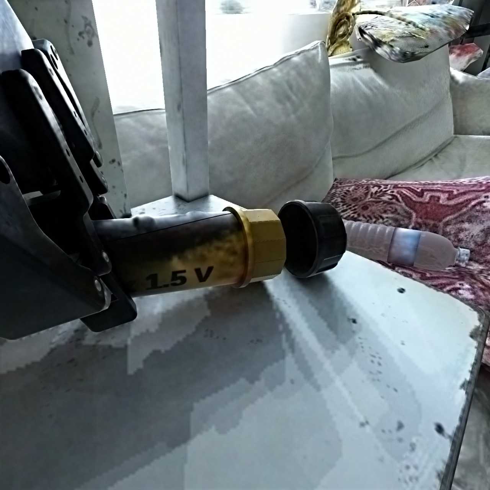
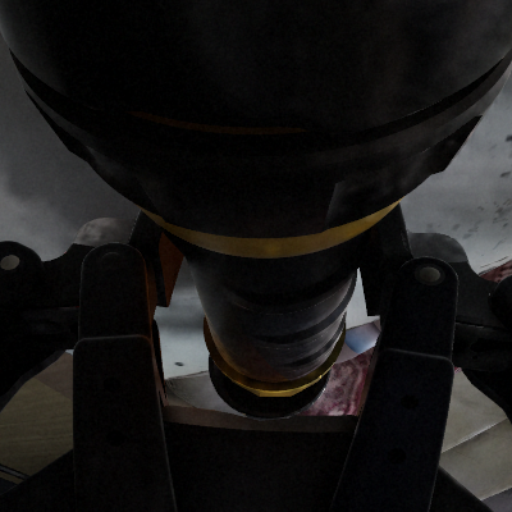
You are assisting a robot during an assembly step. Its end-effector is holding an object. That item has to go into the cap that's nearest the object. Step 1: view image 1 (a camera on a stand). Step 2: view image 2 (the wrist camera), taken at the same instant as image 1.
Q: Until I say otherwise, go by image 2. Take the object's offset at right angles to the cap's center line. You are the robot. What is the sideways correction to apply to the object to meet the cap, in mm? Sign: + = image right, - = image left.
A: -2.5 mm

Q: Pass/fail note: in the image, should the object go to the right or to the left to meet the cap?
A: To the left

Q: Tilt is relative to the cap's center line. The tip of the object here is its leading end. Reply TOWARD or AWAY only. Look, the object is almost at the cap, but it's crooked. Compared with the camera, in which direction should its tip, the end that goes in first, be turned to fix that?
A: TOWARD

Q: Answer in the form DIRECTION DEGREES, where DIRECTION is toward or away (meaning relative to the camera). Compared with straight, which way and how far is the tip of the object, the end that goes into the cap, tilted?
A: away 3

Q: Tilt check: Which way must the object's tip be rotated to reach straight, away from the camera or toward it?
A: The tip must be rotated 3° toward the camera.

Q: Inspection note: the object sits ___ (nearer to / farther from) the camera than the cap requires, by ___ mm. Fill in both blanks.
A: Farther from, 1.9 mm

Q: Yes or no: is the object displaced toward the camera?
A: No

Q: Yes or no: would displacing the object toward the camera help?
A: Yes
